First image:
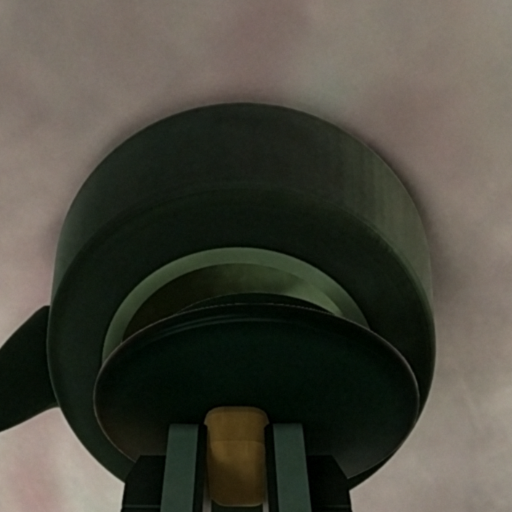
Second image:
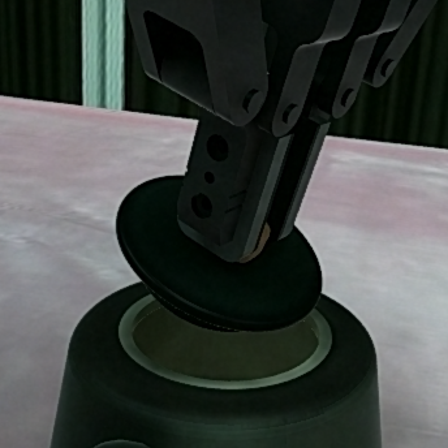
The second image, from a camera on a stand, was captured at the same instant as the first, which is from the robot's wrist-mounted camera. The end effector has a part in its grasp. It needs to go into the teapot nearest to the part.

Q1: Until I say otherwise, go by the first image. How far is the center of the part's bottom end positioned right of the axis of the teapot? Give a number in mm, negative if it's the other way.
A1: +3
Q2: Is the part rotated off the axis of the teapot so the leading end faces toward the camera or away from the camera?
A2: toward
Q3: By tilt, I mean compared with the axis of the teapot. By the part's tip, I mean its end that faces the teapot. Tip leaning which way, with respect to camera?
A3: Toward the camera.
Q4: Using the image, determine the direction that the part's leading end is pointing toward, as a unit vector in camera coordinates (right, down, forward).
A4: [0.04, -0.75, 0.66]
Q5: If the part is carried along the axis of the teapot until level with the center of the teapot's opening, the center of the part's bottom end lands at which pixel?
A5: [253, 334]
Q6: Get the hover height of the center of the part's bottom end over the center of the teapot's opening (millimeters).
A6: 11 mm
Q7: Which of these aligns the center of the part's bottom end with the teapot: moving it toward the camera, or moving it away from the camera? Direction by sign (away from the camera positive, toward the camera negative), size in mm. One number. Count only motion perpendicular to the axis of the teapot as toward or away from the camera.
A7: +10
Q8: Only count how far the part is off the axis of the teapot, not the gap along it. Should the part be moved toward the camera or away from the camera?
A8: away from the camera
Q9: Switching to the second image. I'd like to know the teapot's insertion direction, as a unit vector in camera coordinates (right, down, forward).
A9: [-0.09, 0.93, 0.37]
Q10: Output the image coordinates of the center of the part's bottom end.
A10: [208, 277]
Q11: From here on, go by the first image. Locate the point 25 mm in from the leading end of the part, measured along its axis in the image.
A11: [254, 474]
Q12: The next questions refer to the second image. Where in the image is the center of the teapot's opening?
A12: [226, 327]
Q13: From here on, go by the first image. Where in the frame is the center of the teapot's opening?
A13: [238, 375]
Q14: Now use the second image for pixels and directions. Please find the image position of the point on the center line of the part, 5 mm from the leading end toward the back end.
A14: [214, 264]
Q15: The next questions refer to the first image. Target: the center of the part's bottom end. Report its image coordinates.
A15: [253, 361]
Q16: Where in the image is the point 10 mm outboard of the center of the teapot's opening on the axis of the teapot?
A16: [237, 400]
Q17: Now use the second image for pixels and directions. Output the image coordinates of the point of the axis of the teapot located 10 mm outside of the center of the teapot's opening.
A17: [228, 296]
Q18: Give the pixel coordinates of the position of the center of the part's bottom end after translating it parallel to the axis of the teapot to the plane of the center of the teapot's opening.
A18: [206, 312]
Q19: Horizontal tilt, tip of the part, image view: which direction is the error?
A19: Left
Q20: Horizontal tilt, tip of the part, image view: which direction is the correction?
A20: Right
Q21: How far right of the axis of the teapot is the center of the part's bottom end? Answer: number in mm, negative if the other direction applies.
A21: -6
